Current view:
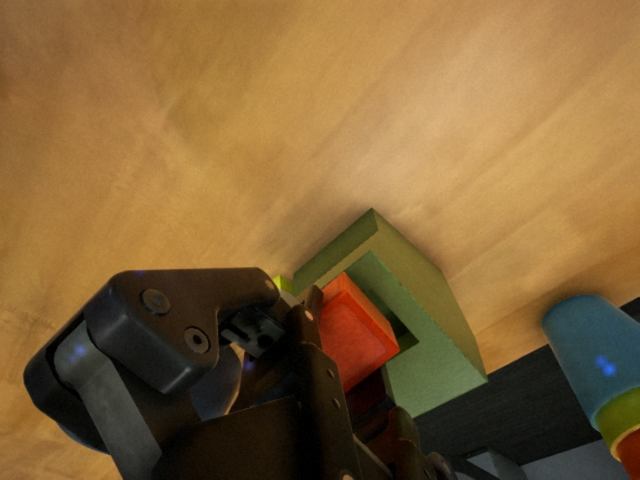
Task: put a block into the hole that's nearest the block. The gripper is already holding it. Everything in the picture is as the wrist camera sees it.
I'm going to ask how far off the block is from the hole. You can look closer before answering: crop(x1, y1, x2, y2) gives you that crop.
crop(220, 190, 490, 460)
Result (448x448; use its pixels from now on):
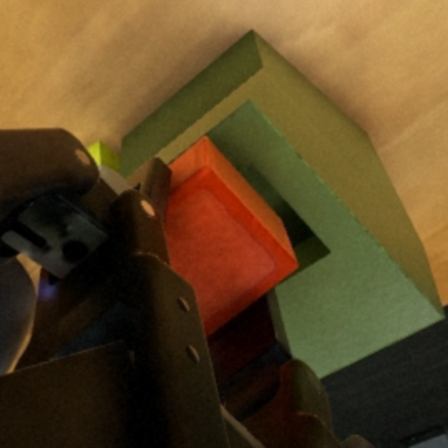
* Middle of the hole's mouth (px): [245, 238]
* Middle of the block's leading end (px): [198, 215]
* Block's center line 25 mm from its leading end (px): [200, 253]
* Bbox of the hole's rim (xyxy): [165, 162, 332, 307]
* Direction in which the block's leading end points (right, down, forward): [0.04, -0.16, 0.99]
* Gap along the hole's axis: 9.7 mm
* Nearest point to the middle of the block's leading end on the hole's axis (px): [241, 255]
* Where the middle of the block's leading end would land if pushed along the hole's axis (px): [204, 200]
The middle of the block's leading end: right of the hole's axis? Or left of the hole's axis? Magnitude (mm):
Left, 16.6 mm
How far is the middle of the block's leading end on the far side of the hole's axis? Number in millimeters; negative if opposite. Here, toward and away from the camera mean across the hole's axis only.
-8.2
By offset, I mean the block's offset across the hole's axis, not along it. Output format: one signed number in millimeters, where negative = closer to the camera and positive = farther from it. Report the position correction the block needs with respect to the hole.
8.2
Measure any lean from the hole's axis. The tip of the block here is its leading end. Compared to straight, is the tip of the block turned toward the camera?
No
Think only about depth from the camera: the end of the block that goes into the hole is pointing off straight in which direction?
Away from the camera
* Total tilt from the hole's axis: 15.7°
